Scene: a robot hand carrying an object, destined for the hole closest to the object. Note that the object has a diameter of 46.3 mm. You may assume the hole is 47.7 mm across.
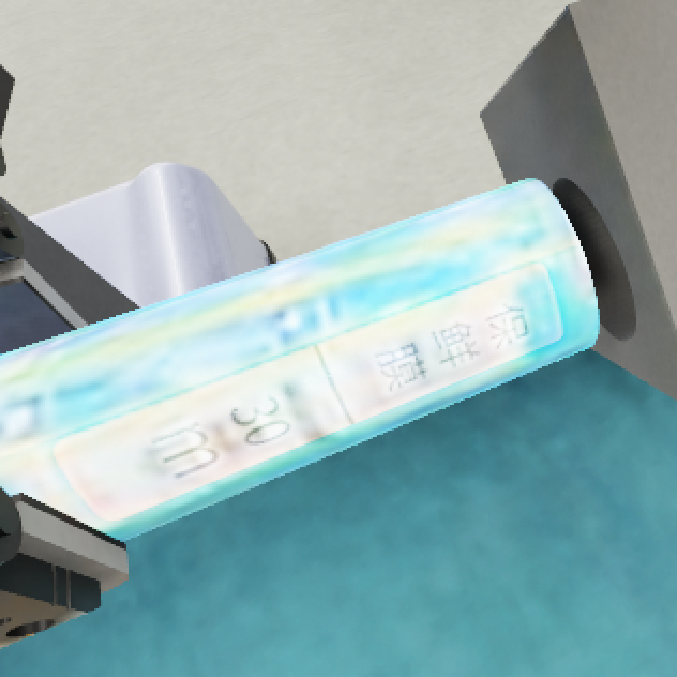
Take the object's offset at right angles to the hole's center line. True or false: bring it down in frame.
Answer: True

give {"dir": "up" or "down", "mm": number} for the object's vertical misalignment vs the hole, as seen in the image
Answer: {"dir": "up", "mm": 3.0}

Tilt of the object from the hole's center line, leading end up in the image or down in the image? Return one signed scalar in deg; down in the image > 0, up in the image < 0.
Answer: 3

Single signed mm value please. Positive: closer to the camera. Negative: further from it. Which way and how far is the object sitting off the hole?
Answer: 5.0

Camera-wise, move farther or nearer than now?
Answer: Farther

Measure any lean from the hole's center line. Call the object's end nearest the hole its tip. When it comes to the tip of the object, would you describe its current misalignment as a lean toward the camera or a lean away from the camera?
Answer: Away
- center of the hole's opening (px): [590, 262]
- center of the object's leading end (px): [557, 264]
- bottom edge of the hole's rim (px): [624, 341]
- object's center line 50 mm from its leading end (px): [372, 334]
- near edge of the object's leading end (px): [585, 251]
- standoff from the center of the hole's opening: 9.9 mm
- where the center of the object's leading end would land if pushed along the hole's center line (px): [591, 249]
